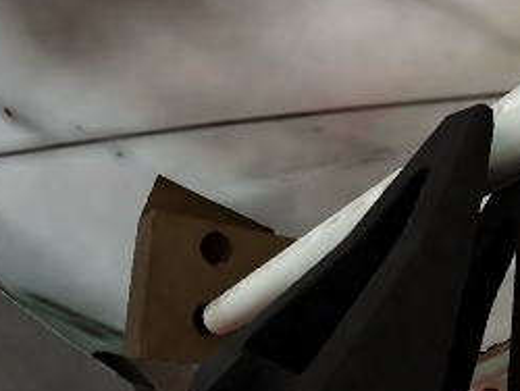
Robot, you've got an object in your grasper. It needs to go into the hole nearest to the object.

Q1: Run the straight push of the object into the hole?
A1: Not yet. Tilt the object's tail end 8° toward the bottom of the picture and 3° away from the viewer, pivoting on its leading end. Then guide it straight in.

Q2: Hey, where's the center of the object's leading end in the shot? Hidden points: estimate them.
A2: [219, 317]

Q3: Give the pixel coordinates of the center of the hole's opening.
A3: [209, 319]

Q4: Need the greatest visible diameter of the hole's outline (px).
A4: 35 px

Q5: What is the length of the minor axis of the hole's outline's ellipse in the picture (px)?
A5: 32 px

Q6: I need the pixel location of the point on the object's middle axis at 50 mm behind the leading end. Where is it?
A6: [256, 295]

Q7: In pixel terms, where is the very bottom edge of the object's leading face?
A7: [222, 334]

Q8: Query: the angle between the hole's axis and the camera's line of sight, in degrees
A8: 19°

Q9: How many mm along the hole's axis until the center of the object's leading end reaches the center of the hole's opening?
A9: Unclear from this far: about 4 to 35 mm. A closer look would settle it.

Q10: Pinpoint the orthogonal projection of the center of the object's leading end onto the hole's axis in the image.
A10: [220, 318]

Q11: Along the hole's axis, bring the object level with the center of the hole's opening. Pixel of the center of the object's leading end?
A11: [208, 319]

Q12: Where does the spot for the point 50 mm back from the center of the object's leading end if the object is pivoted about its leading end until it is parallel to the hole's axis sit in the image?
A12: [264, 313]
